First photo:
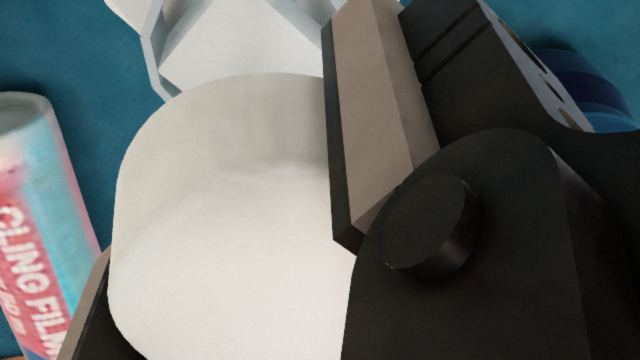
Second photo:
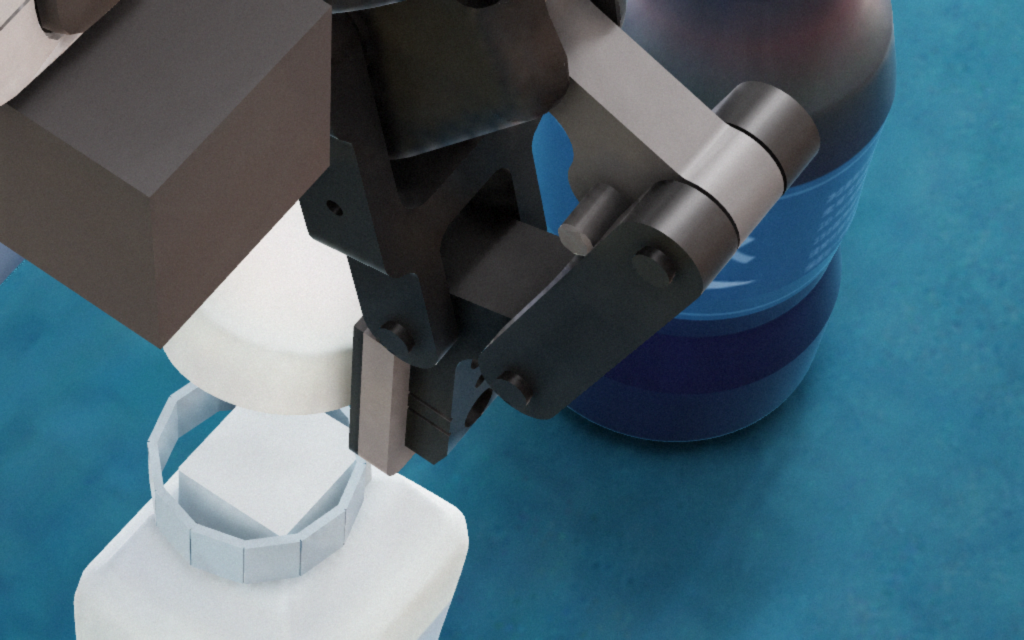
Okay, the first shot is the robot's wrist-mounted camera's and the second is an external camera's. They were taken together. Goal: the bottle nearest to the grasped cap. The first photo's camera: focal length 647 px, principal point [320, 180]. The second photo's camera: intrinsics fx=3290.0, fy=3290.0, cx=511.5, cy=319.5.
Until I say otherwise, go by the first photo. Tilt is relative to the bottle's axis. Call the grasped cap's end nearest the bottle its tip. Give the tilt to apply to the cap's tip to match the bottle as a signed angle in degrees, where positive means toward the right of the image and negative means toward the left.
+7°
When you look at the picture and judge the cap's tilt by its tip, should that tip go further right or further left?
The tip should go further right.
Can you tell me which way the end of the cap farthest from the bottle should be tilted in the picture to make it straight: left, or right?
Left
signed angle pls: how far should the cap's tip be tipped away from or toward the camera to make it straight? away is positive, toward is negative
+6°
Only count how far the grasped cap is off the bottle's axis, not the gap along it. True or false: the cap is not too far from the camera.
False
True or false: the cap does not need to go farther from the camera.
True
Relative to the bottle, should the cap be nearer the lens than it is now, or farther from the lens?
Nearer
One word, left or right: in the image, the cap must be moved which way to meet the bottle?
left
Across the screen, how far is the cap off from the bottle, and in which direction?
4.5 mm to the right
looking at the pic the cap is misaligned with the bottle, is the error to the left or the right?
to the right
